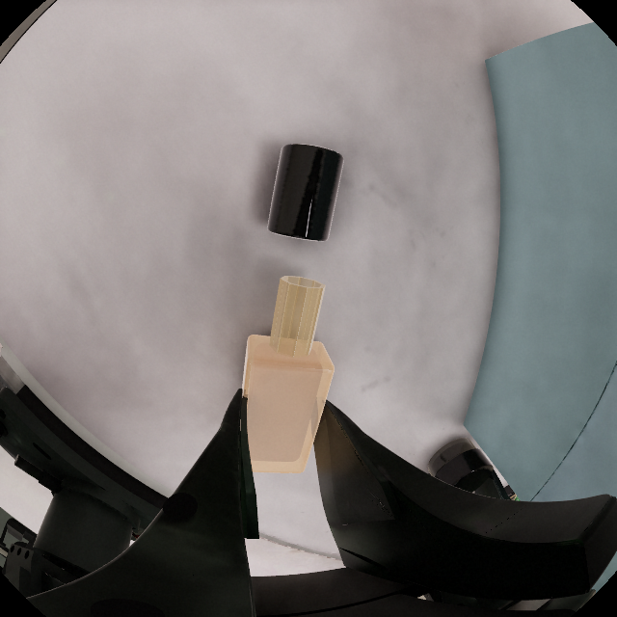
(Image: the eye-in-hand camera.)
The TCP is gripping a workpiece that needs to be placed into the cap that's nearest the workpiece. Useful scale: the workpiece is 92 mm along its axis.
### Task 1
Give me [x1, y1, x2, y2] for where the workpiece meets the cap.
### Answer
[200, 180, 430, 410]
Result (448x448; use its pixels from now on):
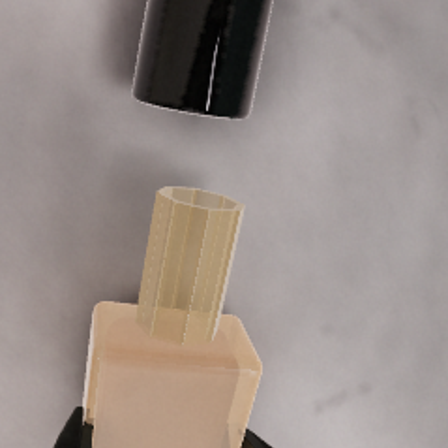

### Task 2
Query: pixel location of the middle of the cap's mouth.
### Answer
(190, 107)

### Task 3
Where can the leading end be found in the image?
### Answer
(201, 198)

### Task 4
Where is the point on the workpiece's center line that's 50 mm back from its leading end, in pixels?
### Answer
(158, 420)

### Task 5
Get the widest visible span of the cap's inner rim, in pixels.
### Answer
102 px

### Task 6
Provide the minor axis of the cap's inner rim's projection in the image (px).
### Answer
10 px

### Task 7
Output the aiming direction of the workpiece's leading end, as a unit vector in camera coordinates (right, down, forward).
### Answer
[0.19, -0.93, -0.30]

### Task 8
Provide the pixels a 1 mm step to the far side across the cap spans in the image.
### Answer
0.6

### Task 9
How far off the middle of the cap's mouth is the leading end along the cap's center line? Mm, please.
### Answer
15.9 mm

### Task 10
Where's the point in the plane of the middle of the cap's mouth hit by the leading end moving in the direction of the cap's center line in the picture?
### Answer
(217, 113)

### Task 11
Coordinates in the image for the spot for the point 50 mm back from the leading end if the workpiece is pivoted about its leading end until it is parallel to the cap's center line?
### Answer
(162, 415)

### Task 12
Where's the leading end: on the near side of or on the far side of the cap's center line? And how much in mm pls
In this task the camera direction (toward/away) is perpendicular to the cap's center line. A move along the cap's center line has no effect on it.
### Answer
Unclear from this view: somewhere between 12.0 mm to the near side and 2.0 mm to the far side. A closer look or another angle would help.

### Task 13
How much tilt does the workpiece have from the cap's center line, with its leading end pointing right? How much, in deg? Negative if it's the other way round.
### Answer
+1

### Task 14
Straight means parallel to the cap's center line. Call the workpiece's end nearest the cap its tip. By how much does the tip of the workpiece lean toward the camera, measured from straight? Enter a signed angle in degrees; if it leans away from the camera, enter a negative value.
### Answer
-3°

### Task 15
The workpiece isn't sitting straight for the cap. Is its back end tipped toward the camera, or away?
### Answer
Toward
